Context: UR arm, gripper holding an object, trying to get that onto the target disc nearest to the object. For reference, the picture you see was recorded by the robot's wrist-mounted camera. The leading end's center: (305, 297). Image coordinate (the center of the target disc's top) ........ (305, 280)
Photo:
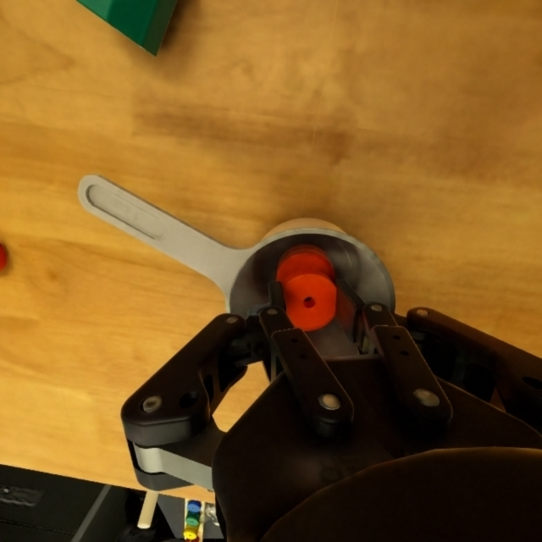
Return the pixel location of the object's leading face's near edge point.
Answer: (303, 268)
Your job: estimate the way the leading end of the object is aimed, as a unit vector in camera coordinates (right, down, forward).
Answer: [-0.05, -0.30, 0.95]
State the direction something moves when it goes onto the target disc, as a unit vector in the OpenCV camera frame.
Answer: [0.09, -0.37, 0.92]
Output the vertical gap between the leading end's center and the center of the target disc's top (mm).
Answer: 4.5 mm
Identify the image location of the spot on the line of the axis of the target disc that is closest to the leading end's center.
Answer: (305, 283)
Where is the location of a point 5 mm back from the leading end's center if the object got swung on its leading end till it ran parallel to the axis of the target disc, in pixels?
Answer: (306, 300)
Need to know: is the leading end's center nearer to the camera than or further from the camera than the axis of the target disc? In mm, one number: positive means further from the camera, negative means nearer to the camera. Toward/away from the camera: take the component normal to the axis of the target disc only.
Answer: +9.2
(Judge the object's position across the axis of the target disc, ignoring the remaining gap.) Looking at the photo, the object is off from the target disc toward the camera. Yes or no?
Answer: No
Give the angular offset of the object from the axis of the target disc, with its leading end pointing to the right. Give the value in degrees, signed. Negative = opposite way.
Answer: -9
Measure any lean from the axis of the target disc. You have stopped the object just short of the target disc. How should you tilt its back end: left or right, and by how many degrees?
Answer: Left, 9°
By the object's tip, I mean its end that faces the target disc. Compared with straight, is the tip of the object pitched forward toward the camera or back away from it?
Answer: The tip is pitched back away from the camera.
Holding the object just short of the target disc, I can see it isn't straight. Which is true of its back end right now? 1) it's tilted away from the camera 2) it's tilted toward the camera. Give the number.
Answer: 2
